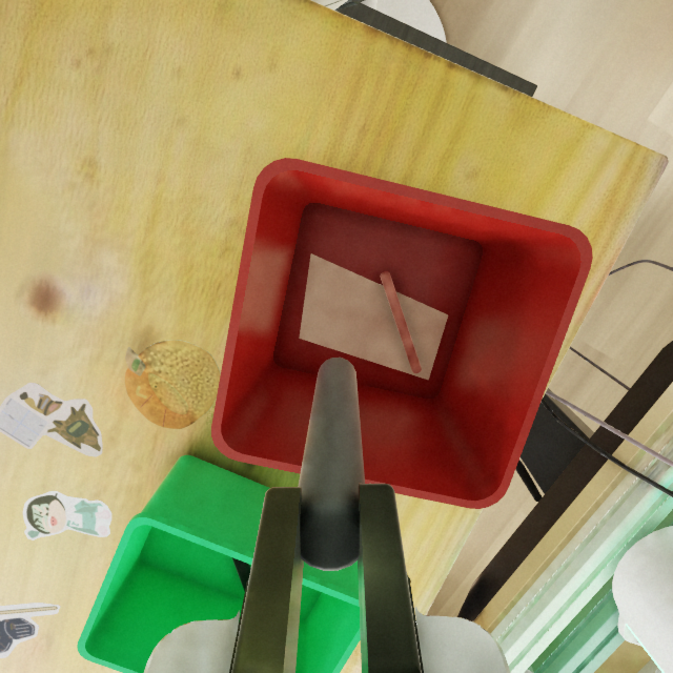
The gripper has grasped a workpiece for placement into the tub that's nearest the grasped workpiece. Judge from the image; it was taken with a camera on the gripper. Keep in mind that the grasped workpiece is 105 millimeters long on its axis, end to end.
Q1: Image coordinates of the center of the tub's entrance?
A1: [391, 350]

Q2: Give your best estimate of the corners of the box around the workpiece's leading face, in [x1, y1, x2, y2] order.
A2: [318, 356, 355, 392]

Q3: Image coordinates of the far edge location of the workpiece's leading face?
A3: [339, 392]

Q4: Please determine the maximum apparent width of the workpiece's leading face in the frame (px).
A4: 38 px

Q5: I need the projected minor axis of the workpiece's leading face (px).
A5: 36 px

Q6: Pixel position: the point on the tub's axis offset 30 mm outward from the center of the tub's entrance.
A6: [400, 375]

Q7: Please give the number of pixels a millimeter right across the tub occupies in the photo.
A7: 2.4

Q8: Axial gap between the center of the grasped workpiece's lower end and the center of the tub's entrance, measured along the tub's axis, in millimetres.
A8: 4.7 mm

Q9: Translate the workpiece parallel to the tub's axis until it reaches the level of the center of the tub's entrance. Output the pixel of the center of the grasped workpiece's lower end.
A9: [337, 370]

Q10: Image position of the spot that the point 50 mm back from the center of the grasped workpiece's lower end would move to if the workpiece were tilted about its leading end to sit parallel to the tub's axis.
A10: [334, 429]

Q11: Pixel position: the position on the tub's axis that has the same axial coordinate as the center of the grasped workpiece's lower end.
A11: [393, 353]

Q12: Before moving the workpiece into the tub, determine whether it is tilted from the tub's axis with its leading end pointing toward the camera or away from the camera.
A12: away

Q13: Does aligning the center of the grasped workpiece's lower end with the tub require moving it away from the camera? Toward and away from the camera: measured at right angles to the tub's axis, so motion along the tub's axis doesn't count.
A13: no
